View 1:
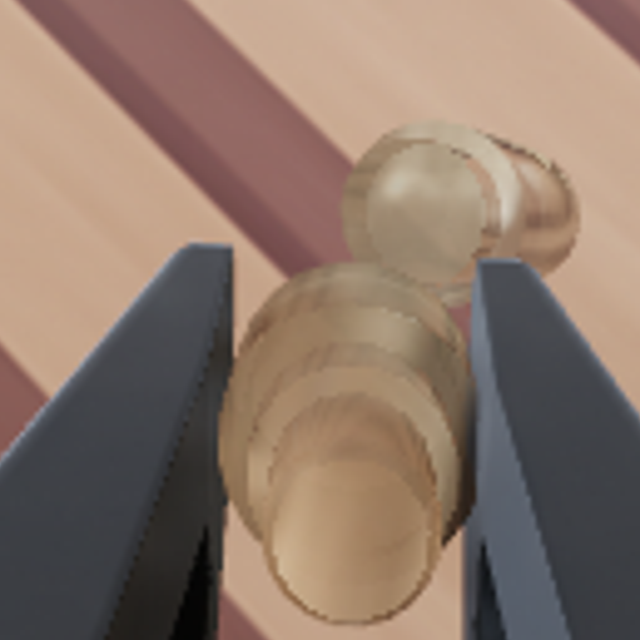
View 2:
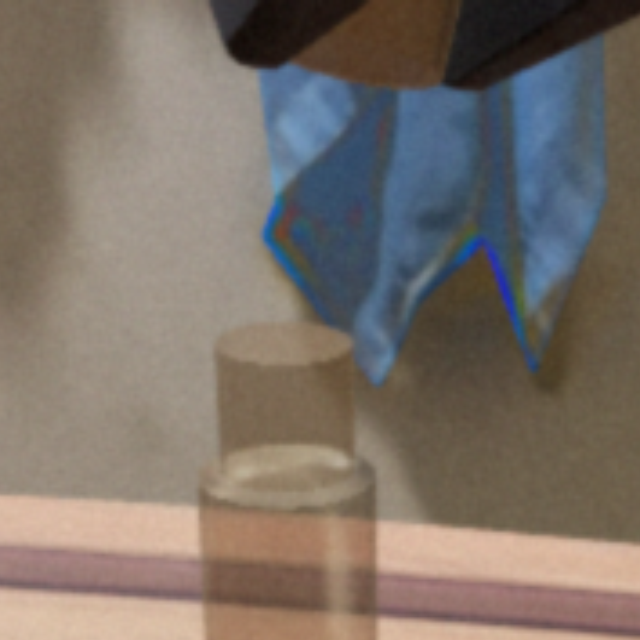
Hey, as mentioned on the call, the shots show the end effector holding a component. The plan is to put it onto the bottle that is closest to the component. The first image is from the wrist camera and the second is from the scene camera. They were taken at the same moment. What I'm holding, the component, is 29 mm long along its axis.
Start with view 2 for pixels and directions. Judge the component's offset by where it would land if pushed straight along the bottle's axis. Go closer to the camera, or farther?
Farther.

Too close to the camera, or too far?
Too close.

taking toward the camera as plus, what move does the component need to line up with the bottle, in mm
-8 mm

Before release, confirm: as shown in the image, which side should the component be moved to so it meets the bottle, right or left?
Left

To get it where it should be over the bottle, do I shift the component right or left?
left

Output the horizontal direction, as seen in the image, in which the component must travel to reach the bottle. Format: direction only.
left

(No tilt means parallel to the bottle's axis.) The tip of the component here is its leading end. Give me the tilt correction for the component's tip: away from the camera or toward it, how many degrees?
Toward the camera, 2°

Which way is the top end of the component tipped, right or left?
It's tipped right.

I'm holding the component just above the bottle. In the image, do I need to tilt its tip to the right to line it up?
Yes

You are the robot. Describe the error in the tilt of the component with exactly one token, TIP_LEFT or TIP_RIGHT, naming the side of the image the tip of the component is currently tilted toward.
TIP_LEFT
